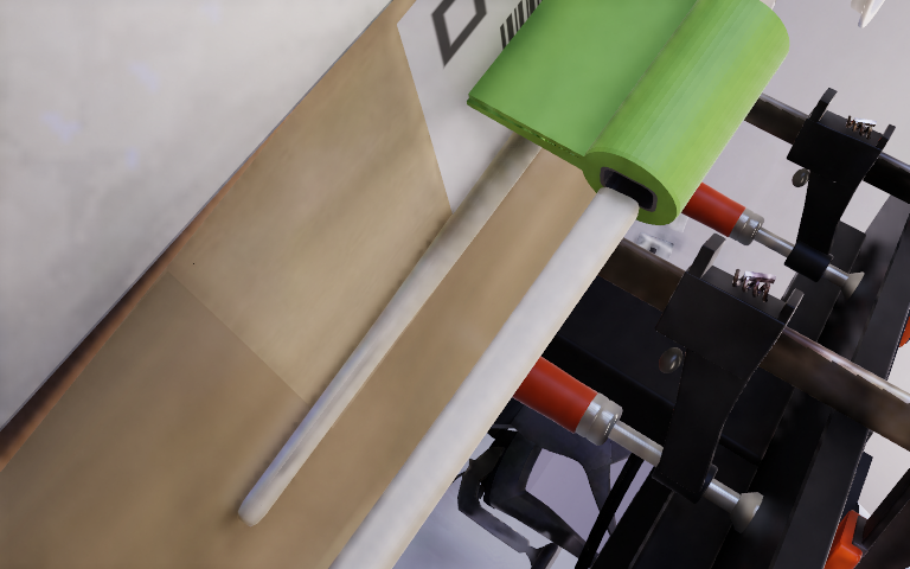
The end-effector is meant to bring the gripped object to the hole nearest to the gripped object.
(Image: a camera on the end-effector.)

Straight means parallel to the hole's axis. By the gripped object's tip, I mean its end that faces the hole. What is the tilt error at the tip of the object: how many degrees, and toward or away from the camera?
12° away from the camera

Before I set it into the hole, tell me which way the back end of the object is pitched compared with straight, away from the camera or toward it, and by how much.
Toward the camera by 12°
